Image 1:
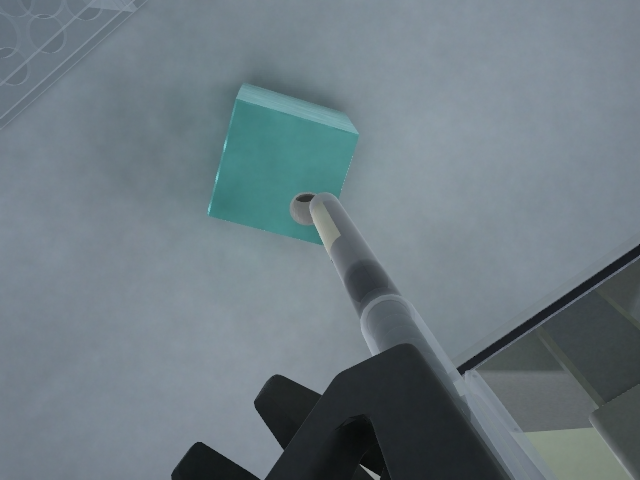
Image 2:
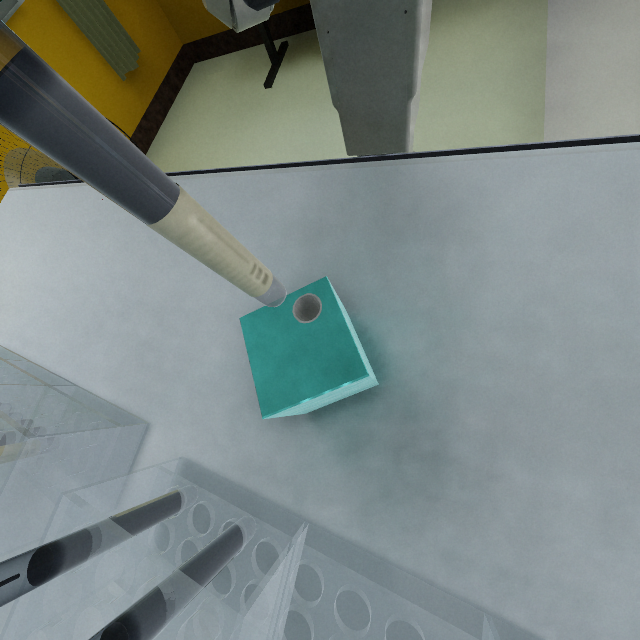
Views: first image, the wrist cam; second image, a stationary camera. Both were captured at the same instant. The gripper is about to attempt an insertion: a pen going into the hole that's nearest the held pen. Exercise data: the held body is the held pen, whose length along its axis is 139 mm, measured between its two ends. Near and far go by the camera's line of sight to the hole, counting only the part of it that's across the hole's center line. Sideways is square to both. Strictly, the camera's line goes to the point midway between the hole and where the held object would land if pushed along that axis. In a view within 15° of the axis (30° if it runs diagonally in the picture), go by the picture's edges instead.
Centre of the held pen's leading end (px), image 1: [323, 204]
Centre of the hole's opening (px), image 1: [307, 208]
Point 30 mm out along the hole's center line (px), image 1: [312, 240]
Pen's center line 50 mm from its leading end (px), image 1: [355, 261]
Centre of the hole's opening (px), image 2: [306, 307]
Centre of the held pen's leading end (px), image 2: [276, 296]
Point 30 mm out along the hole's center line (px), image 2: [269, 269]
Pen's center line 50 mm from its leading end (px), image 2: [124, 174]
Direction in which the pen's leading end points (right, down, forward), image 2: [0.36, 0.33, 0.87]
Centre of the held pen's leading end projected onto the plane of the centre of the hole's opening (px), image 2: [290, 308]
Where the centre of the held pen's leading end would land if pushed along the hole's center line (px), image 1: [320, 193]
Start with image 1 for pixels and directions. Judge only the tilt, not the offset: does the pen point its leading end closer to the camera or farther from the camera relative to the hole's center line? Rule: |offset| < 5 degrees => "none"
none
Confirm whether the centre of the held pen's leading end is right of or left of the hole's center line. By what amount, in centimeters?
Right, 0.5 cm
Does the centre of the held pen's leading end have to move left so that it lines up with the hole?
Yes
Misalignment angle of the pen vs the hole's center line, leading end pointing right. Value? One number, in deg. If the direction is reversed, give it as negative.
-5
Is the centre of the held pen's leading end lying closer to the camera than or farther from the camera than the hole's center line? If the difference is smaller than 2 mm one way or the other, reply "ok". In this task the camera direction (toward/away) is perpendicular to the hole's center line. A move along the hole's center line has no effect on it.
Closer
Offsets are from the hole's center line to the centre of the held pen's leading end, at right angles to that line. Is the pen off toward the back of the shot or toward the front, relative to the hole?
Toward the front
